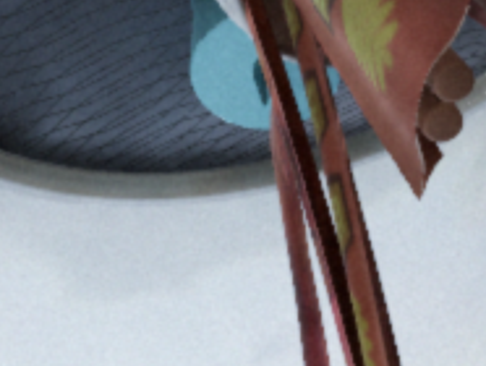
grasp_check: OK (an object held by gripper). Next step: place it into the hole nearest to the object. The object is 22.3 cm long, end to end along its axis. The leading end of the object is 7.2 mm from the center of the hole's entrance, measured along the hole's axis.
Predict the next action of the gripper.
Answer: Tilt the object's back end 4° to the left and 13° further from the camera, pivoting on its leading end. Shift the object 15.5 mm nearer to the camera. Then push it straight in.
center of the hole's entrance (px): [265, 73]
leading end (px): [271, 118]
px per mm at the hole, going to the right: 2.8
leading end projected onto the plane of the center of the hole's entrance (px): [270, 106]
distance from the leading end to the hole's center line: 15.6 mm
